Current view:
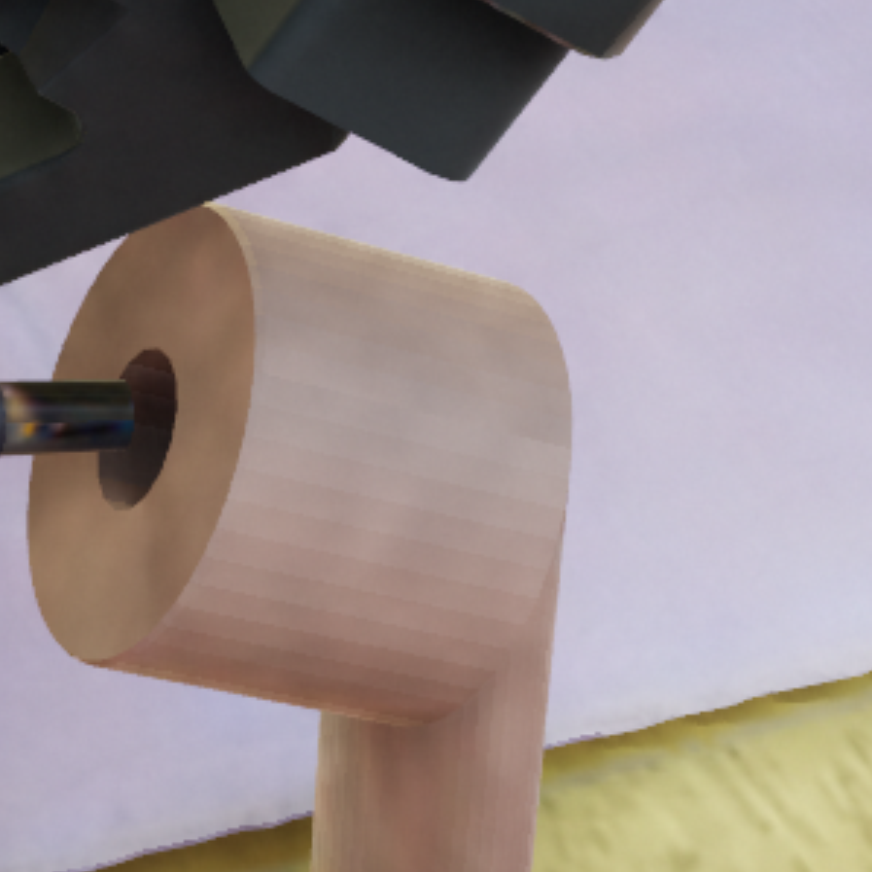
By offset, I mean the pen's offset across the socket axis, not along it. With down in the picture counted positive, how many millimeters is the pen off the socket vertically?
-0.8 mm
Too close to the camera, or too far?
Too close.
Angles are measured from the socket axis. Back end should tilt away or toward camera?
toward
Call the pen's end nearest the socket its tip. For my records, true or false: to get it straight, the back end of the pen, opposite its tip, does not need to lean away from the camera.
True
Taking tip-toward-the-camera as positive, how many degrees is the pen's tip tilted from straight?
8.8 degrees
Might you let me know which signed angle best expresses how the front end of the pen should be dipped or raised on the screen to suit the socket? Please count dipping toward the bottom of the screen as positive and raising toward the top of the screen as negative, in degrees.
+13.5°
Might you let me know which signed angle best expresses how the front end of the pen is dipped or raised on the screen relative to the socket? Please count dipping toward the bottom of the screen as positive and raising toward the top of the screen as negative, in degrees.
-13.5°
